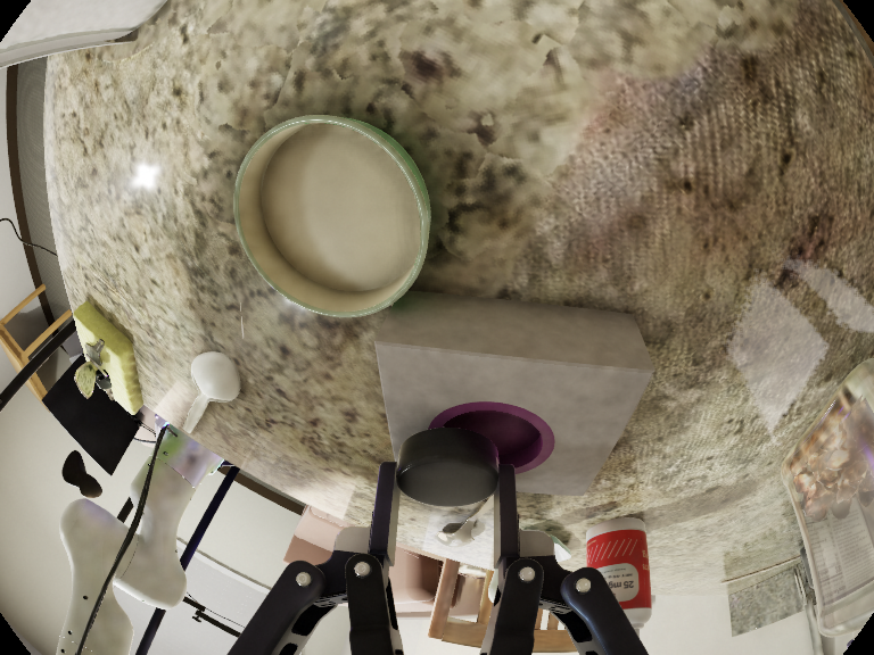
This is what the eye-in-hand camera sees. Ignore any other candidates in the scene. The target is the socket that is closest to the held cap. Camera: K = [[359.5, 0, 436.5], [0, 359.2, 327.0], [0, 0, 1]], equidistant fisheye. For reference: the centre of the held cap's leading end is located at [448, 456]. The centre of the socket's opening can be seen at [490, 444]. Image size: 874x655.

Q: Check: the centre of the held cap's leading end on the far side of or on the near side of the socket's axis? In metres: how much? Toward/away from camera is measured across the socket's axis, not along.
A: Far side, 0.0065 m

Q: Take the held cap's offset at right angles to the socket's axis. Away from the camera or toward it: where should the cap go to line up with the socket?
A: Toward it

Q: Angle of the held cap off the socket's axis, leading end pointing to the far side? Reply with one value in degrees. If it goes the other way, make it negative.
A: 1

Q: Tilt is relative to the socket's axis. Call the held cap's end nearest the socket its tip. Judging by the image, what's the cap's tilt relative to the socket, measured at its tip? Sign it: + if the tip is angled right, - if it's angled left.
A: -8°

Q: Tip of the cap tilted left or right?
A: Left
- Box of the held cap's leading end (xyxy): [399, 426, 498, 479]
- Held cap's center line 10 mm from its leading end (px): [448, 477]
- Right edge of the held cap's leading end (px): [497, 457]
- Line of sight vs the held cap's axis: 57 degrees
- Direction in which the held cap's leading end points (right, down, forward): [0.04, -0.59, 0.81]
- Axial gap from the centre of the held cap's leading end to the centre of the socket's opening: 0.0045 m
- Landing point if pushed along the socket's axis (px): [450, 447]
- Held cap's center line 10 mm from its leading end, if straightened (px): [444, 477]
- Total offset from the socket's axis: 0.0170 m
